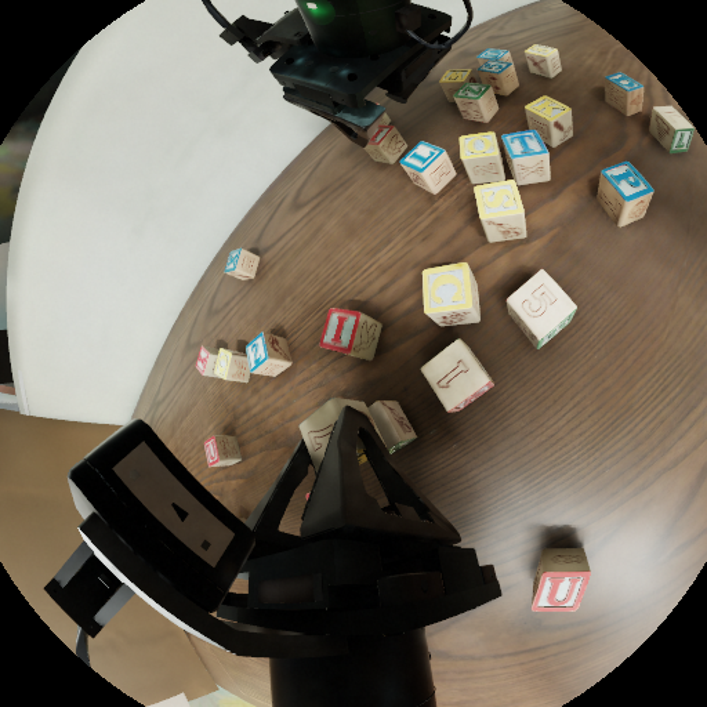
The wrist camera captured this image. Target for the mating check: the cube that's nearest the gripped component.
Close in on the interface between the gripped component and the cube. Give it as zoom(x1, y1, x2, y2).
zoom(280, 350, 420, 490)
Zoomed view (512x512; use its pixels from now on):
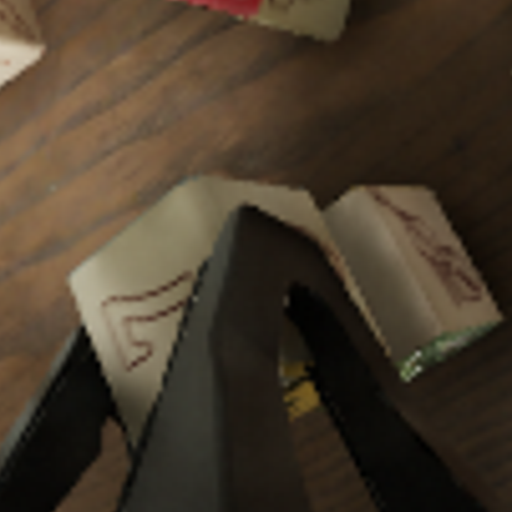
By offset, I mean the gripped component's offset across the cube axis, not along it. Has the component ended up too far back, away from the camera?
Yes
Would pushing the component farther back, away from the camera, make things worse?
Yes
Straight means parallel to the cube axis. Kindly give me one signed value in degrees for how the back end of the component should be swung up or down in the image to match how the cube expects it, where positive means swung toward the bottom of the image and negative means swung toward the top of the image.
+4°
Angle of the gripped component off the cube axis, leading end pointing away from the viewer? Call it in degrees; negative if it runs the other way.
-3
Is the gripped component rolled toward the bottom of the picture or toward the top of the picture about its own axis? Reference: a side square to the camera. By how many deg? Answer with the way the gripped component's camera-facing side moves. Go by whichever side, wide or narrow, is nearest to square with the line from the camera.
29° up
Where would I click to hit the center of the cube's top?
[332, 302]
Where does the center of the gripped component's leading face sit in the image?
[286, 318]
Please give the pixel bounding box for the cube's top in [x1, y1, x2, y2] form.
[236, 184, 440, 415]
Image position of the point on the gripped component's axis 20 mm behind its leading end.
[205, 319]
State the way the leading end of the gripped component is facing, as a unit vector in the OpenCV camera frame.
[0.60, 0.22, 0.77]
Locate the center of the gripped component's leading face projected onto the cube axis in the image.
[295, 307]
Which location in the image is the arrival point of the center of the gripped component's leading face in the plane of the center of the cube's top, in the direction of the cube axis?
[323, 312]
